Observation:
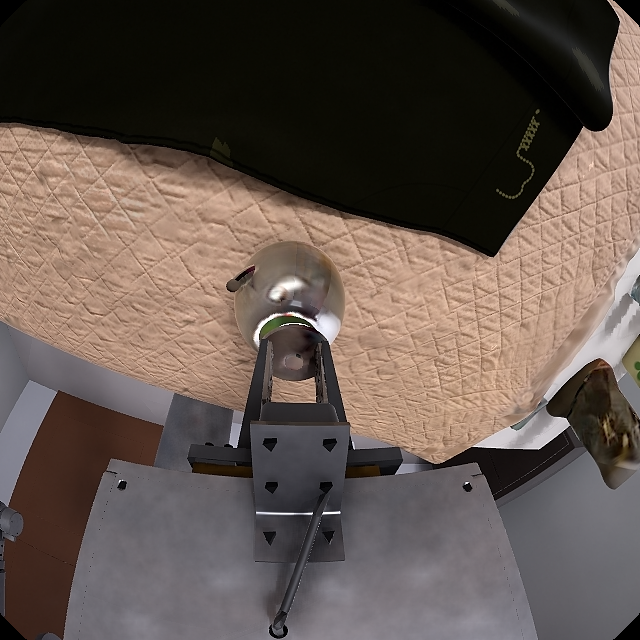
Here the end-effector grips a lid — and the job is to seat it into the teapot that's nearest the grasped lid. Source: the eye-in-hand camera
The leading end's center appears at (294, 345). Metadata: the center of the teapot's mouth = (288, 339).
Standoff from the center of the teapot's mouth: 5.7 mm
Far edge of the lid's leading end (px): (293, 364)
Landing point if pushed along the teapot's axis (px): (294, 339)
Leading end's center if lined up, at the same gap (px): (288, 345)
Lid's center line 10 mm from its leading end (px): (294, 355)
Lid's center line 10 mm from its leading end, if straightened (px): (294, 356)

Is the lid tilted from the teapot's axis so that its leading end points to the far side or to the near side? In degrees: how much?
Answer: 4° to the far side

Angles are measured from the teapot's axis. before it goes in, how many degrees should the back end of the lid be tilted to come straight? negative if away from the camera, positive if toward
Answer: -4°
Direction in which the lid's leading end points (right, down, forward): [-0.06, -0.57, 0.82]
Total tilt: 4°
